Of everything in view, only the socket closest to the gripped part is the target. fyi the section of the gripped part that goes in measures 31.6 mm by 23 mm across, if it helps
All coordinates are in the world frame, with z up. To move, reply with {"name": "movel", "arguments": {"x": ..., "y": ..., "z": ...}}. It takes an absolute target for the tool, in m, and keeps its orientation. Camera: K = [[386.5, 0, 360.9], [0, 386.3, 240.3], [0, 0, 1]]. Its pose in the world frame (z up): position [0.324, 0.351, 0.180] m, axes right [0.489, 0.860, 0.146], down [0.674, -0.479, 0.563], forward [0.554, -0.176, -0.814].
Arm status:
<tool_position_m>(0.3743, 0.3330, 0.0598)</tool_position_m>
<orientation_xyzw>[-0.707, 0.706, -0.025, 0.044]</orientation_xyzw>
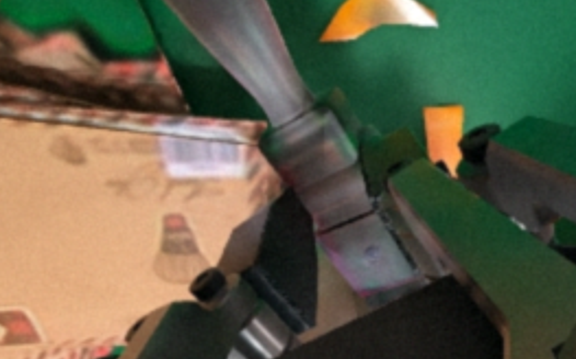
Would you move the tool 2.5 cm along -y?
{"name": "movel", "arguments": {"x": 0.3743, "y": 0.3080, "z": 0.0598}}

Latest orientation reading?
[-0.707, 0.706, -0.025, 0.044]
